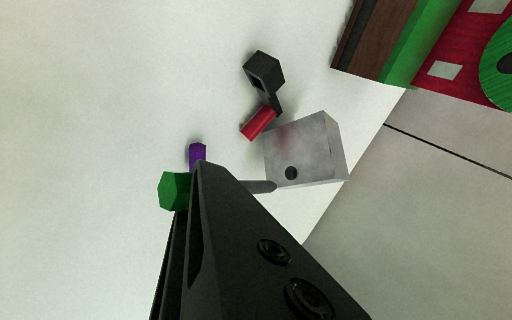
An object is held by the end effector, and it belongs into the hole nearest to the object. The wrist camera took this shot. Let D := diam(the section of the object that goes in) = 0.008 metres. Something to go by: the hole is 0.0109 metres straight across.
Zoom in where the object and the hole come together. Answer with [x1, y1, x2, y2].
[240, 120, 340, 220]
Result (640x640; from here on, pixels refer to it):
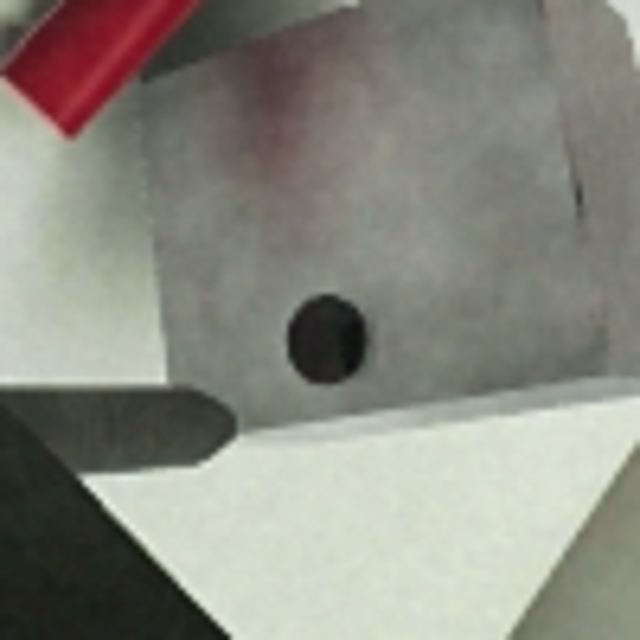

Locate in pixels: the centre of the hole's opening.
(326, 340)

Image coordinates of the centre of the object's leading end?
(220, 426)

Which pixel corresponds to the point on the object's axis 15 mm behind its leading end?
(129, 429)

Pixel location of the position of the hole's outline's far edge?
(286, 338)

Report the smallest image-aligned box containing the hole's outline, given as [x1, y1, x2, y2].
[286, 294, 367, 385]

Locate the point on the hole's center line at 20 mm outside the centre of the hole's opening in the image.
(235, 328)

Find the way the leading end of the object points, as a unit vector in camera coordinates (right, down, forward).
[0.64, 0.08, 0.77]

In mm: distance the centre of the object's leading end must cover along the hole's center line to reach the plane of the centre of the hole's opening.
26 mm

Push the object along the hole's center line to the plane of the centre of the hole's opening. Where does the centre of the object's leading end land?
(342, 427)

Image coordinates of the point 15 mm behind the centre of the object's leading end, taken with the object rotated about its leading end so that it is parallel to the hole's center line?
(129, 424)

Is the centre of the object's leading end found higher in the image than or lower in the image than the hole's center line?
lower

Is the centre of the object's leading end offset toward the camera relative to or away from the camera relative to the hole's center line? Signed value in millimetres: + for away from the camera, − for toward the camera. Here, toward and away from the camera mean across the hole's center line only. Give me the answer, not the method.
-3

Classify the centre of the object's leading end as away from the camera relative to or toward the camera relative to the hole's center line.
toward

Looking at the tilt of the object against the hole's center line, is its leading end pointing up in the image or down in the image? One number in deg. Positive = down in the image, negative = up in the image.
-2
